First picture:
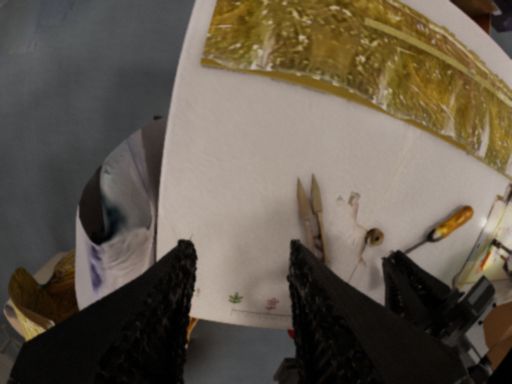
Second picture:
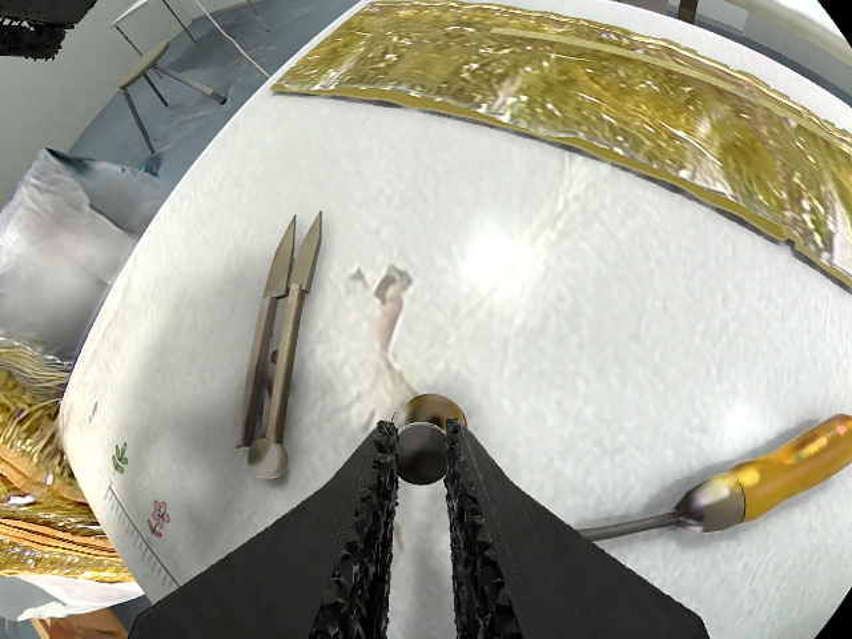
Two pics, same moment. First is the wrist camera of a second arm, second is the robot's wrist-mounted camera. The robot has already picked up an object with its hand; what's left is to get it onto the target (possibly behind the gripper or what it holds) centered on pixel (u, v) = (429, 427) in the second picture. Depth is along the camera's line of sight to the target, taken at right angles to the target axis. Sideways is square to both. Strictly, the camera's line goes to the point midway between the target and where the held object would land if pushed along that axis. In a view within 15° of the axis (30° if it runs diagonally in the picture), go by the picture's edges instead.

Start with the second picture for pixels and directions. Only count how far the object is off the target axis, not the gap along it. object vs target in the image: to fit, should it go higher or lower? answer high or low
high

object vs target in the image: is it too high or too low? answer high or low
low

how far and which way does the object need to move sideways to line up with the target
3.3 mm left

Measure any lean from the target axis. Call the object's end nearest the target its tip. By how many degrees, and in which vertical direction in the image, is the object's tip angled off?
15° up

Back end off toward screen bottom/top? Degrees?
Toward screen bottom, 15°

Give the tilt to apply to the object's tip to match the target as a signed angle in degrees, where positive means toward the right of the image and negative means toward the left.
+13°

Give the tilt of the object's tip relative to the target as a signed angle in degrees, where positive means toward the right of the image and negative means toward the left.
-13°

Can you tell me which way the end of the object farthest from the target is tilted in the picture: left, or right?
Right
